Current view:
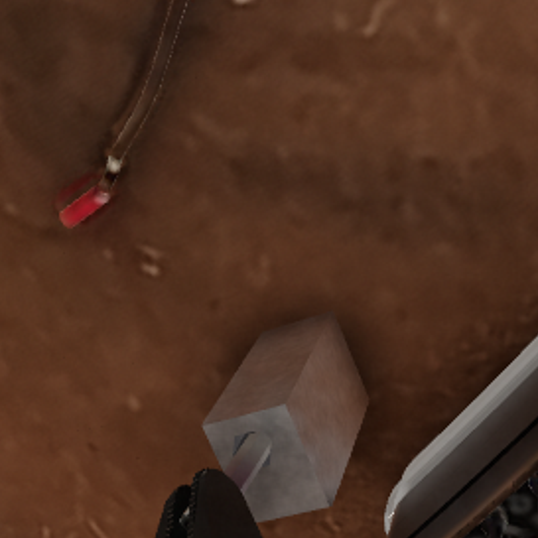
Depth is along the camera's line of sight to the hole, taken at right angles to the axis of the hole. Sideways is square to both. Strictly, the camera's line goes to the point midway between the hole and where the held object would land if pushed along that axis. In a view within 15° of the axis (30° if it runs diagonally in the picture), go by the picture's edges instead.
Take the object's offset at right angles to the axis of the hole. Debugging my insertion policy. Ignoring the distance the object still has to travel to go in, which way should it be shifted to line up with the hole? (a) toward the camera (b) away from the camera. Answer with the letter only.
b
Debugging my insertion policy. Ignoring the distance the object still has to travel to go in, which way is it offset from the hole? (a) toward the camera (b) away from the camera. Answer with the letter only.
a
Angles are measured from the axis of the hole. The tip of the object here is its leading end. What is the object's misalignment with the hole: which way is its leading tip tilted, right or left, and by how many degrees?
Right, 3 degrees
